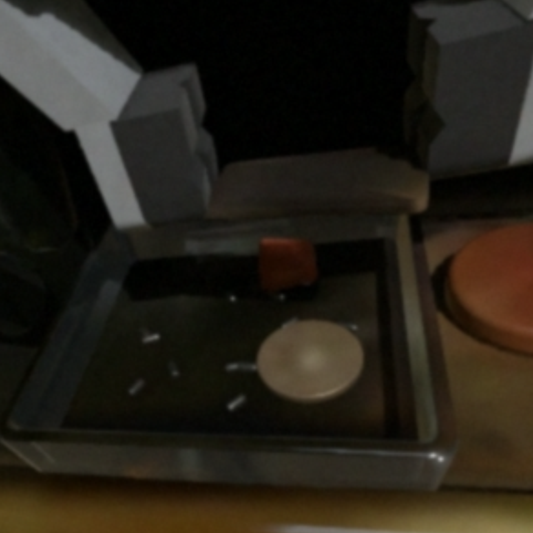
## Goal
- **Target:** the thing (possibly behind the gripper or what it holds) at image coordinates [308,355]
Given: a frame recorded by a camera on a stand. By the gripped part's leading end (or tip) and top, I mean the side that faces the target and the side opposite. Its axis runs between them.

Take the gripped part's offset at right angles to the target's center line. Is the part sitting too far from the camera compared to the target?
Yes

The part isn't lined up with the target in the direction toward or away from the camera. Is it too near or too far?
Too far

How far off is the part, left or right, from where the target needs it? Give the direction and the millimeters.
3 mm right

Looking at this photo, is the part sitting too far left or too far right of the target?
It's sitting too far right.

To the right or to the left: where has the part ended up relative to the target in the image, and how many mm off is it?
To the right, 3 mm

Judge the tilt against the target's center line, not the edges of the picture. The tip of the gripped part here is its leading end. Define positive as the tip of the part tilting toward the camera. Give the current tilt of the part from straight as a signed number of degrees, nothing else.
2

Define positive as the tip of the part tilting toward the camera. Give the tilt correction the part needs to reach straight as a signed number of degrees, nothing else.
-2

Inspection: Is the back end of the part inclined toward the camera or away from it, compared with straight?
The back end is inclined 2° away from the camera.
